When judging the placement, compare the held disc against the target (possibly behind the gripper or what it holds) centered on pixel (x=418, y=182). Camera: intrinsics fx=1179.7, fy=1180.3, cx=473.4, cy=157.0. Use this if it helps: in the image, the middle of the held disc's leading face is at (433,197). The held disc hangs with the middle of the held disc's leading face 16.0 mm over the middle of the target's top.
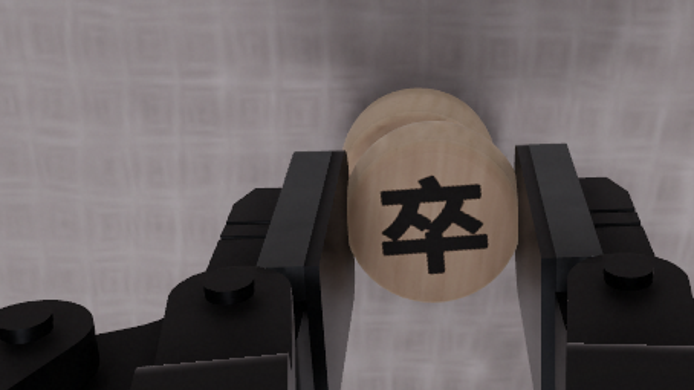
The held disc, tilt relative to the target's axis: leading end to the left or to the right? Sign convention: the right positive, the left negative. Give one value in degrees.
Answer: -0.3
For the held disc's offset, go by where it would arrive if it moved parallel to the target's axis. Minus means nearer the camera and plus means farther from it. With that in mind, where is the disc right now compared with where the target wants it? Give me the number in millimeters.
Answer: -6.6 mm
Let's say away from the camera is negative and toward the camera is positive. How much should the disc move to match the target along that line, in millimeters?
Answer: -6.6 mm
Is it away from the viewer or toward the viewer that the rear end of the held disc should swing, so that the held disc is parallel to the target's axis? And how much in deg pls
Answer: away, 10.2°
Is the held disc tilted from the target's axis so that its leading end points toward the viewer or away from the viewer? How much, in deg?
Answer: away, 10.2°
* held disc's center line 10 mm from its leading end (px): (433,223)
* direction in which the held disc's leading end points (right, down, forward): [-0.03, -0.31, 0.95]
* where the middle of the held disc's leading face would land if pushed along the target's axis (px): (434,145)
